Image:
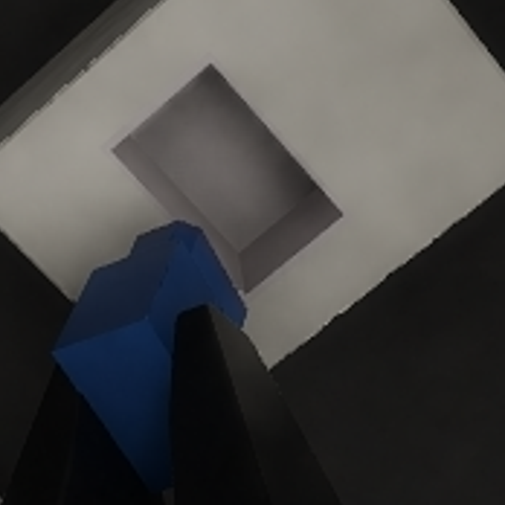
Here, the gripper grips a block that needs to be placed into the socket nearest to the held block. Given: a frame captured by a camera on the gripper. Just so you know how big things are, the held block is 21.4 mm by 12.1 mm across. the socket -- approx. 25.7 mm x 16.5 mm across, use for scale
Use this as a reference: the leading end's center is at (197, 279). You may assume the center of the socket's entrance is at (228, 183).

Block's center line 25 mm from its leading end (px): (151, 401)
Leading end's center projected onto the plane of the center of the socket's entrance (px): (196, 267)
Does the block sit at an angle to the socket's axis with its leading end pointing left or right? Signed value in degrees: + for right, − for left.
14
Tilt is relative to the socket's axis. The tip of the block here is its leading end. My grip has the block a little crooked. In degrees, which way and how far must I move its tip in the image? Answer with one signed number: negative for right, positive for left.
14°
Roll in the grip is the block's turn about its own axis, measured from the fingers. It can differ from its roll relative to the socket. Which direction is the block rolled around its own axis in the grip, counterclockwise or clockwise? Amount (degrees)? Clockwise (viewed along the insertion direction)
Clockwise, 1°
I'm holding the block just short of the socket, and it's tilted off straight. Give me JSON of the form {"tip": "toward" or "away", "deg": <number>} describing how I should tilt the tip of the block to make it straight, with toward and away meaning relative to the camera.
{"tip": "away", "deg": 10}
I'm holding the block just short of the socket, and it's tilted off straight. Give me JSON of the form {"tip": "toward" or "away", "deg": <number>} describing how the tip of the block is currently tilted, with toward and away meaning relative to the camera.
{"tip": "toward", "deg": 10}
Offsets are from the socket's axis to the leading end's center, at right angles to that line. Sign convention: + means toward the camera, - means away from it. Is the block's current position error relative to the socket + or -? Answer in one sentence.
The error is -.
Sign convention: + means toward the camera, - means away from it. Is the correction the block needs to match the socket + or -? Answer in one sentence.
The correction is +.
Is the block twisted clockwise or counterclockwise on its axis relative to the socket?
Clockwise
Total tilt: 18°
